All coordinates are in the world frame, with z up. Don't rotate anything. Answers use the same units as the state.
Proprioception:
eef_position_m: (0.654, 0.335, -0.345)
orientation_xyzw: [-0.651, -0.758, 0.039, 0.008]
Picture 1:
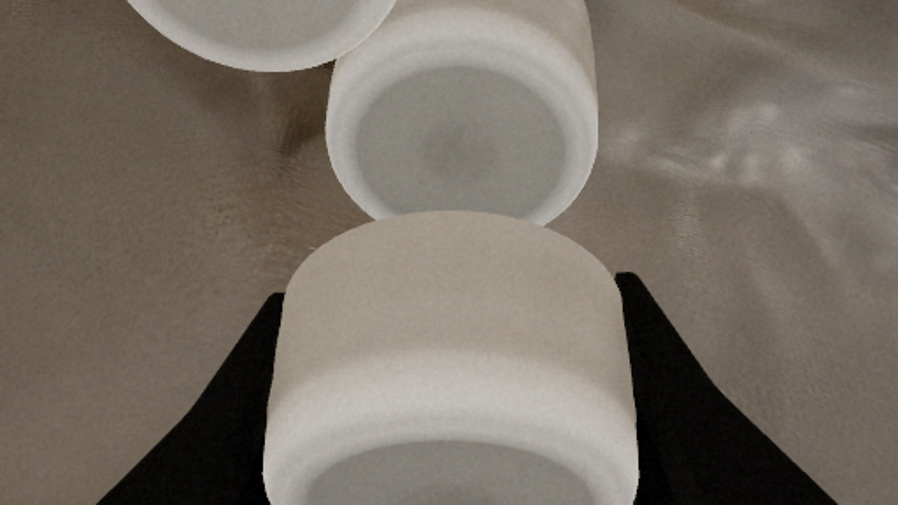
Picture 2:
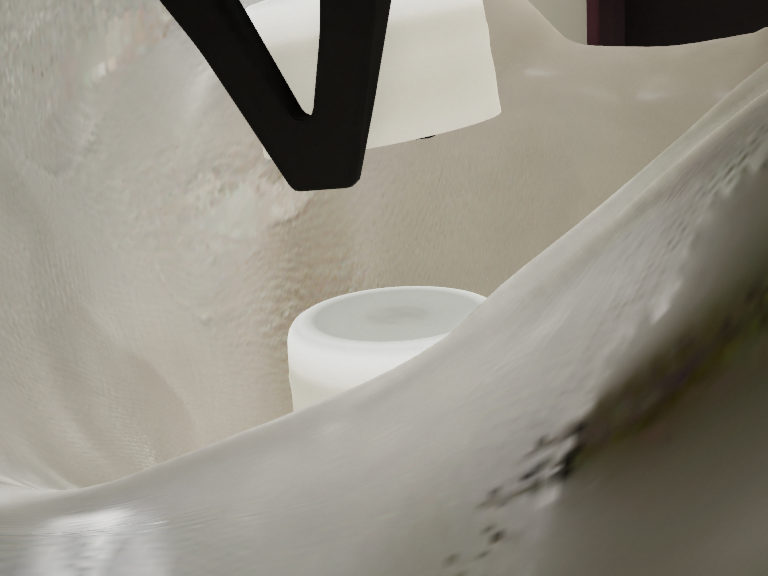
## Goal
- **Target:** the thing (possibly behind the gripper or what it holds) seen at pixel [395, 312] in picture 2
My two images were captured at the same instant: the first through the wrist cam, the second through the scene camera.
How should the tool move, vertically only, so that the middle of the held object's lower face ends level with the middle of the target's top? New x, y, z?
(0.654, 0.335, -0.387)
